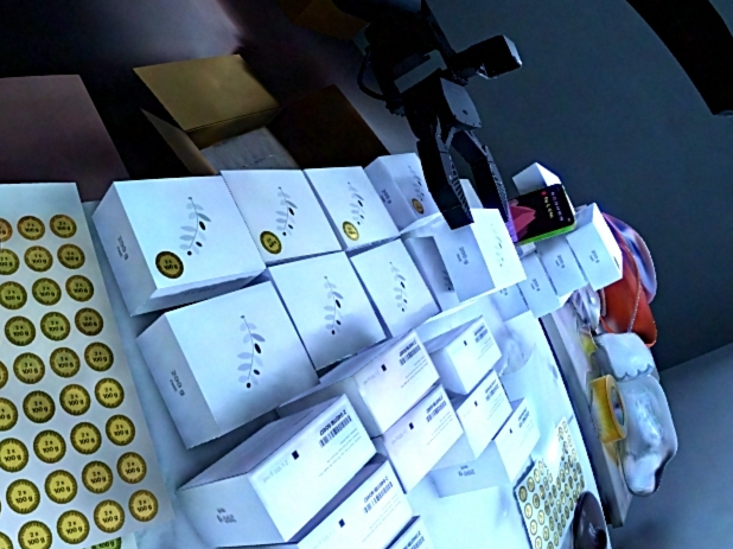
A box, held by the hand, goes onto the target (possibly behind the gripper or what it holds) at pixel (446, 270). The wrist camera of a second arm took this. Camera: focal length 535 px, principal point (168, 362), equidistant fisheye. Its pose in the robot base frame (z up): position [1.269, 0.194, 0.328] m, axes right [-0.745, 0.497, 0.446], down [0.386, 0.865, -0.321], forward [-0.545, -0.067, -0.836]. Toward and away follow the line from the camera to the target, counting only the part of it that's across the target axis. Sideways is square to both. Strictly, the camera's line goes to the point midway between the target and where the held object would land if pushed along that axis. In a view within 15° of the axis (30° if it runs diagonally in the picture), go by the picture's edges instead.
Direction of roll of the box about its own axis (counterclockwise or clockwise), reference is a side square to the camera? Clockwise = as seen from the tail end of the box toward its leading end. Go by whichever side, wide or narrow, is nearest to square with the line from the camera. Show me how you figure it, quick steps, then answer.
Across its leading end, its midline runs from (449, 225) to (478, 297)
Square to the camera, that would run from (447, 225) to (480, 296)
So it's rolled about 6° clockwise
Answer: Clockwise
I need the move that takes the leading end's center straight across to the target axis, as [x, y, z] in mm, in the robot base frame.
[7.6, -1.0, 0.0]
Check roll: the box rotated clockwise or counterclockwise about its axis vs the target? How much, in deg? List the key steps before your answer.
Across its leading end, its midline runs from (449, 225) to (478, 297)
Matched to the target, that would run from (449, 225) to (478, 297)
So it's rolled about 0°
Answer: 0°
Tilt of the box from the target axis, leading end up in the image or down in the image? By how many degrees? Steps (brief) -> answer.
Leading end at (464, 260)
30 mm back along its center line: (485, 250)
If it were straight, that would be at (484, 249)
The difference has a component of 1.9 px down in the image
At about 0.92 px/mm, that's 1.9 / 0.92 = 2.1 mm
Its tail end leans asin(2.1 / 30) = 4° that way, so its leading end points up in the image
Answer: 4° up
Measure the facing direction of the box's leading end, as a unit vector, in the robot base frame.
[-0.02, -0.07, -1.00]
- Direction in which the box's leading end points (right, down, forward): [-0.46, 0.25, 0.85]
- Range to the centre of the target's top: 63.6 cm
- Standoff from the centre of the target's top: 22.7 mm
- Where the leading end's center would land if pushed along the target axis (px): (449, 269)
